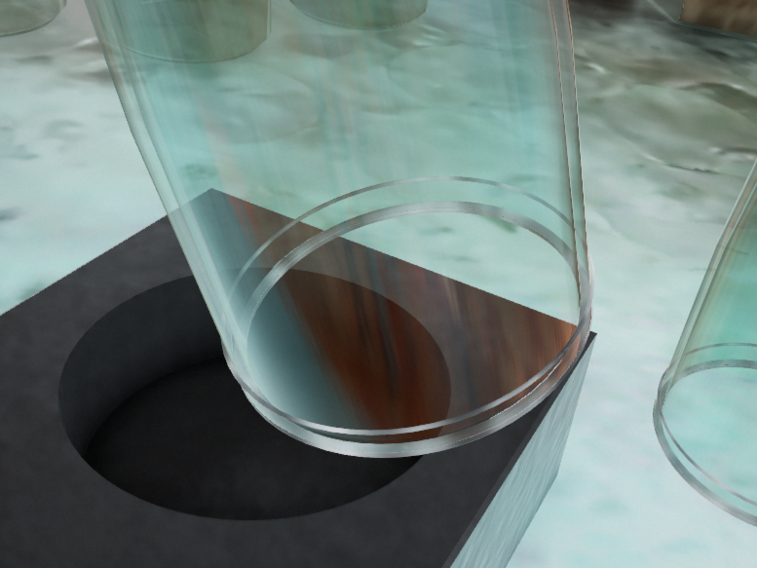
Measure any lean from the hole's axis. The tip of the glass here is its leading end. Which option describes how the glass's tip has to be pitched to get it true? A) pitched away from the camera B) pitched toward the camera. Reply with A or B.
B
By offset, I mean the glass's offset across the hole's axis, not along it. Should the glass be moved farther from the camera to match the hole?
No
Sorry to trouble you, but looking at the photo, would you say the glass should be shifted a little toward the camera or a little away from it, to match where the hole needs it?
toward
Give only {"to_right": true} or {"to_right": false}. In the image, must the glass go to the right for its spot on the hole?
{"to_right": false}
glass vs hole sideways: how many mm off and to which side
26 mm, right
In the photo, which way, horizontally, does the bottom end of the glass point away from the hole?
Right
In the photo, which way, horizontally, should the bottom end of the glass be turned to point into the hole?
Left
